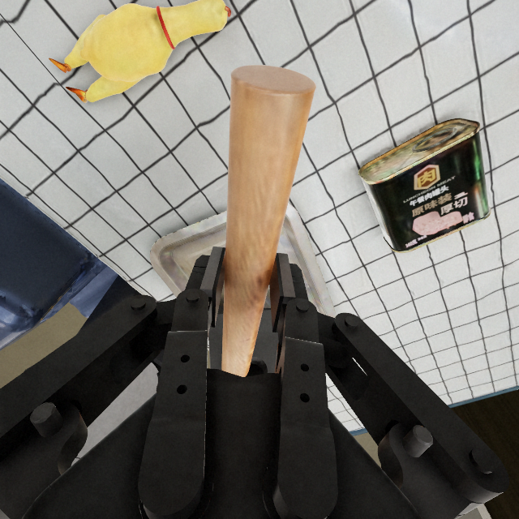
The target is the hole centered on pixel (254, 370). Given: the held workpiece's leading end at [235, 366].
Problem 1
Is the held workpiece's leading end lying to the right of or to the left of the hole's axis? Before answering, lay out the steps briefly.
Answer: Leading end at [235, 366], hole at [254, 370]
Gap along the axis ≈ 14.0 mm
Pushed straight in, it lands at [234, 371]
Its miss has a component of 18.4 px to the left
Scale that way ≈ 1.01 px/mm
Offset = 18.4 / 1.01 = 18.2 mm
Answer: left

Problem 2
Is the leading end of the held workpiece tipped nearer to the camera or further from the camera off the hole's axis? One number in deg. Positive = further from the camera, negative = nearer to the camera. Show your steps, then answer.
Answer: Leading end at [235, 366]
50 mm back along its center line: [238, 344]
If it were straight, that would be at [239, 344]
The difference has a component of 0.6 px nearer to the camera
At about 1.19 px/mm, that's 0.6 / 1.19 = 0.5 mm
Its tail end leans asin(0.5 / 50) = 1° that way, so its leading end points further from the camera
Answer: 1

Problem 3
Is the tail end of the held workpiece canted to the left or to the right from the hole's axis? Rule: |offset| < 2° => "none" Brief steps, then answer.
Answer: Leading end at [235, 366]
50 mm back along its center line: [238, 344]
If it were straight, that would be at [239, 344]
The difference has a component of 1.2 px to the left
At about 1.24 px/mm, that's 1.2 / 1.24 = 1.0 mm
Its tail end leans asin(1.0 / 50) = 1° that way, so its leading end points to the right
Answer: none

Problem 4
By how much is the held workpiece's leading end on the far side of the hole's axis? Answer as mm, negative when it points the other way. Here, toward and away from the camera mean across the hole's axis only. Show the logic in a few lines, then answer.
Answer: Leading end at [235, 366], hole at [254, 370]
Gap along the axis ≈ 14.0 mm
Pushed straight in, it lands at [234, 371]
Its miss has a component of 7.1 px nearer to the camera
Scale that way ≈ 1.03 px/mm
Offset = 7.1 / 1.03 = 6.9 mm
Answer: -6.9
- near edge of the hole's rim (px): [250, 384]
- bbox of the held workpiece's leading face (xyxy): [221, 353, 249, 381]
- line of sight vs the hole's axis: 20°
